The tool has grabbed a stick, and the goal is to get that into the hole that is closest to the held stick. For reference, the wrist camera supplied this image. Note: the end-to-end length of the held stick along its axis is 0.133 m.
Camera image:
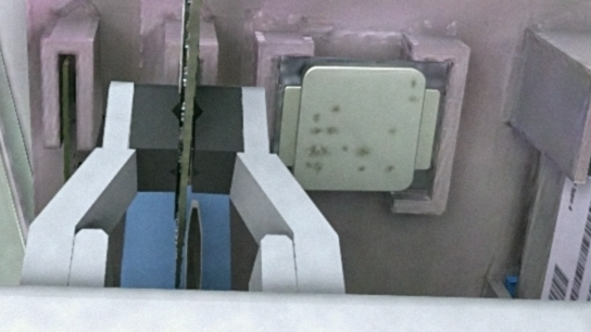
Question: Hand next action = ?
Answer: Shift the stick 4.6 mm right and 4.6 mm closer to the camera. Then push it straight in.
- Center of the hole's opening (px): (193, 258)
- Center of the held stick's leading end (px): (178, 234)
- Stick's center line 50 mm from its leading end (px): (184, 145)
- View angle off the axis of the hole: 23°
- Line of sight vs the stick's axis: 23°
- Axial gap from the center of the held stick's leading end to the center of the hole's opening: 5.2 mm
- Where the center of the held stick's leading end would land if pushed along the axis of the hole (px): (178, 242)
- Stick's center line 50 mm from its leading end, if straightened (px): (182, 141)
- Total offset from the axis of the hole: 6.5 mm
